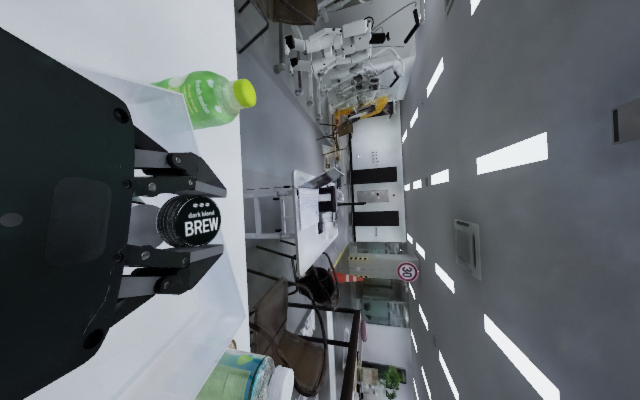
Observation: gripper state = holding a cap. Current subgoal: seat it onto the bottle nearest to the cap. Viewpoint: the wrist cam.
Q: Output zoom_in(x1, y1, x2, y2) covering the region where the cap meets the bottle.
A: zoom_in(50, 140, 220, 310)
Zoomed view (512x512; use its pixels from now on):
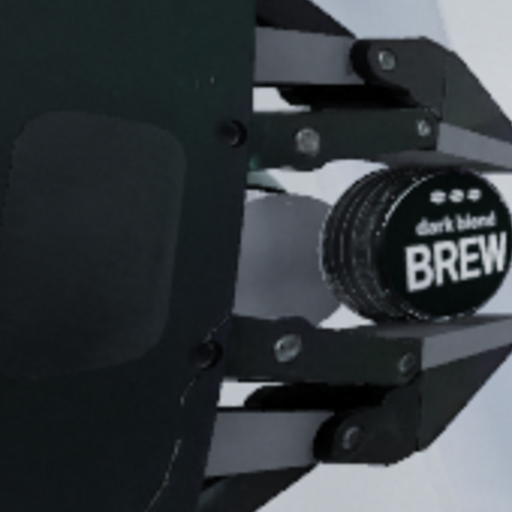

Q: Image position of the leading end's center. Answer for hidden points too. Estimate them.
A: [401, 243]

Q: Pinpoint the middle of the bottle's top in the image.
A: [288, 264]

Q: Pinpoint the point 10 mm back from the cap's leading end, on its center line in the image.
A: [431, 243]

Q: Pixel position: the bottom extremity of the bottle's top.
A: [282, 338]

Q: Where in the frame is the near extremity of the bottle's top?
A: [196, 267]

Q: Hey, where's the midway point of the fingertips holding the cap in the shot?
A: [478, 243]

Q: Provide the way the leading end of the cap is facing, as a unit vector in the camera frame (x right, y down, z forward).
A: [-0.95, 0.04, 0.31]

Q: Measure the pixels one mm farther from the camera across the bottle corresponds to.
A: 4.8

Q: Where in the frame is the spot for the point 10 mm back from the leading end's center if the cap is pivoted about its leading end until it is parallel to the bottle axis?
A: [434, 242]

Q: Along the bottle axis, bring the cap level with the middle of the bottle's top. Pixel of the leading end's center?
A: [339, 244]

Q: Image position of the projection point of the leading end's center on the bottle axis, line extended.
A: [353, 263]

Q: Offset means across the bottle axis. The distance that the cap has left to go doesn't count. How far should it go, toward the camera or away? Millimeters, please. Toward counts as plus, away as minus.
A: +11 mm

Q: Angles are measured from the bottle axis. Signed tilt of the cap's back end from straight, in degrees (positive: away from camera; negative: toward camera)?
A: -3°

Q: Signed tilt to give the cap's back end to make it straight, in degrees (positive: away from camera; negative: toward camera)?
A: +3°

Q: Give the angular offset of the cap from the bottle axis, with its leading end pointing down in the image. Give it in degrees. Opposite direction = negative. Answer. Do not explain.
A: -1
